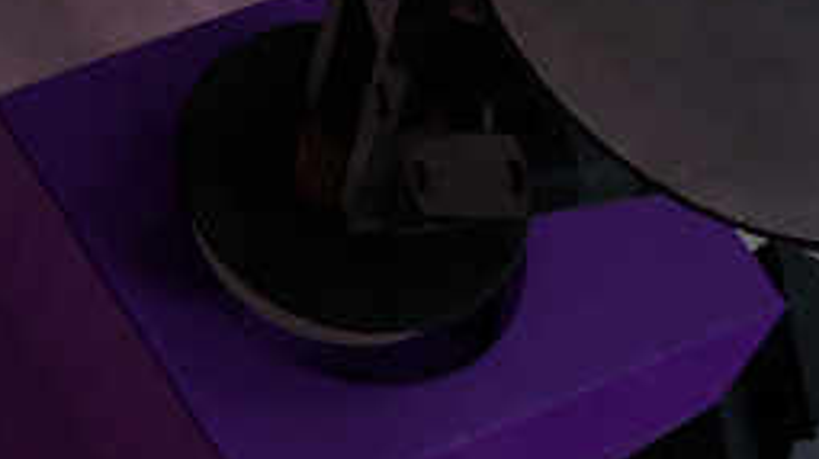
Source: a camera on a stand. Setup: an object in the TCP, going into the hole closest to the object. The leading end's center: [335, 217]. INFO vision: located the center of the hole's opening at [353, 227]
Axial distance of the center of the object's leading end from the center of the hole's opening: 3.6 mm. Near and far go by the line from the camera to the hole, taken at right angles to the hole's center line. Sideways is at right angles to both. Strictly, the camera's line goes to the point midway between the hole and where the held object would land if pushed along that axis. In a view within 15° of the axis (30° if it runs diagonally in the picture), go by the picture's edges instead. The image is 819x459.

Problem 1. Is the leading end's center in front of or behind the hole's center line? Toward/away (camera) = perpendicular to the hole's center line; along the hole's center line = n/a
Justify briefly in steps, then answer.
Leading end at [335, 217], hole at [353, 227]
Gap along the axis ≈ 3.6 mm
Pushed straight in, it lands at [329, 228]
Its miss has a component of 13.6 px toward the viewer
Scale that way ≈ 4.78 px/mm
Offset = 13.6 / 4.78 = 2.8 mm
=> in front
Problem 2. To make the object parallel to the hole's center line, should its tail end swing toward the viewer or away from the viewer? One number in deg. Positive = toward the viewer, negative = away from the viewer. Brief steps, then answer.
Leading end at [335, 217]
10 mm back along its center line: [351, 184]
If it were straight, that would be at [354, 184]
The difference has a component of 1.8 px toward the viewer
At about 4.82 px/mm, that's 1.8 / 4.82 = 0.4 mm
Its tail end leans asin(0.4 / 10) = 2° that way, so its leading end points away from the viewer
=> -2
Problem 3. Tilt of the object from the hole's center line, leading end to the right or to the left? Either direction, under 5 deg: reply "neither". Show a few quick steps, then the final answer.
Leading end at [335, 217]
10 mm back along its center line: [351, 184]
If it were straight, that would be at [354, 184]
The difference has a component of 3.2 px to the left
At about 6.14 px/mm, that's 3.2 / 6.14 = 0.5 mm
Its tail end leans asin(0.5 / 10) = 3° that way, so its leading end points to the right
=> neither
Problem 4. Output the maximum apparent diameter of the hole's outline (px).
368
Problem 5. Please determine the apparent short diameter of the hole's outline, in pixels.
289
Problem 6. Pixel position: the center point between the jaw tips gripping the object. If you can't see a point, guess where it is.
[394, 133]
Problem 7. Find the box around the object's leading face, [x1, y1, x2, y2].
[188, 89, 481, 347]
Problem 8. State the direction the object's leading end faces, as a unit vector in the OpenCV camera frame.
[-0.27, 0.48, 0.84]
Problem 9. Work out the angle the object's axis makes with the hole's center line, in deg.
4
